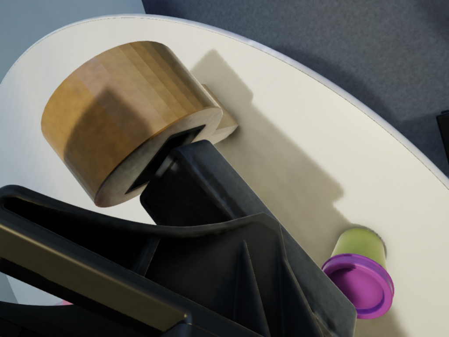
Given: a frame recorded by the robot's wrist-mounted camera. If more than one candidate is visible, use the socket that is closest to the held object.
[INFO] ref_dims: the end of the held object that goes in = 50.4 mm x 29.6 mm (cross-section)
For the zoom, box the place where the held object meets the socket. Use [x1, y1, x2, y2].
[90, 140, 250, 300]
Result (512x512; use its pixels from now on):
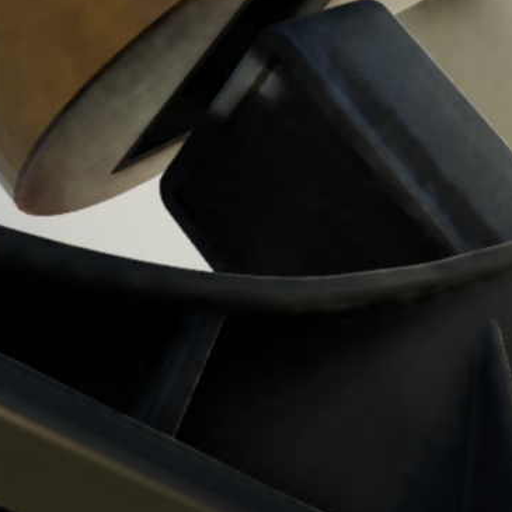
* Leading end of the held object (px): (259, 87)
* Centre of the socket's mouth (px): (240, 63)
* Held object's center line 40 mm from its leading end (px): (395, 252)
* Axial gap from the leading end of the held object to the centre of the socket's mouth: 8 mm
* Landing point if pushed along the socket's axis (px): (233, 55)
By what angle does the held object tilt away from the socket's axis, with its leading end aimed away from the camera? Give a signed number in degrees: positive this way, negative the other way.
6
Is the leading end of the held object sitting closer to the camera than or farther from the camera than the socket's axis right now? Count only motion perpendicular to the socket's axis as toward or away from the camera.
Closer
